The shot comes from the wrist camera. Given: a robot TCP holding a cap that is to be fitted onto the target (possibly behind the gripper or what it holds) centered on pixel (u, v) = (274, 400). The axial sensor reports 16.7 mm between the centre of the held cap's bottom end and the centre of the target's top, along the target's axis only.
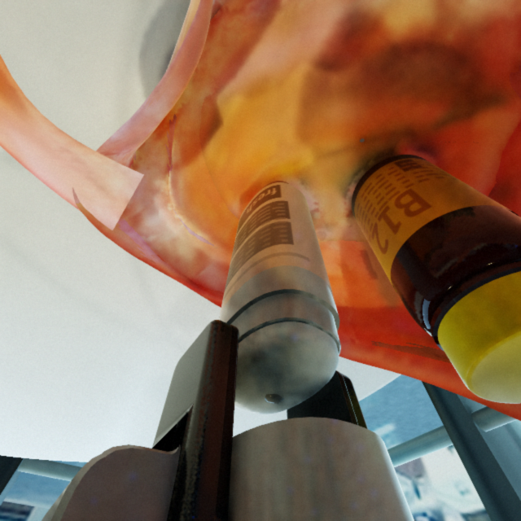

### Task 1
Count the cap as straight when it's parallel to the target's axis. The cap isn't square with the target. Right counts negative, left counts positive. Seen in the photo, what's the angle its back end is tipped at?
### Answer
-4°
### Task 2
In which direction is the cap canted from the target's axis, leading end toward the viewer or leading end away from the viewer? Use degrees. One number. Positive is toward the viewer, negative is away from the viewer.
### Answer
-2
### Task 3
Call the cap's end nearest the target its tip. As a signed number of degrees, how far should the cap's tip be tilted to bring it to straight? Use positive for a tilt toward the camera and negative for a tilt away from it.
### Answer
+2°
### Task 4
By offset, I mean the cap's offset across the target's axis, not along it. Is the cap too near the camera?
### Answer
Yes
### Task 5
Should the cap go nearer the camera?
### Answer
No
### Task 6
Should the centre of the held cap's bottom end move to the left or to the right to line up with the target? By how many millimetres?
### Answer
0 mm
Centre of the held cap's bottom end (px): [275, 474]
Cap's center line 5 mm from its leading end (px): [277, 509]
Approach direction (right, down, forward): [0.02, -0.58, 0.81]
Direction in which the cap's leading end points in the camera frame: [-0.04, -0.55, 0.84]
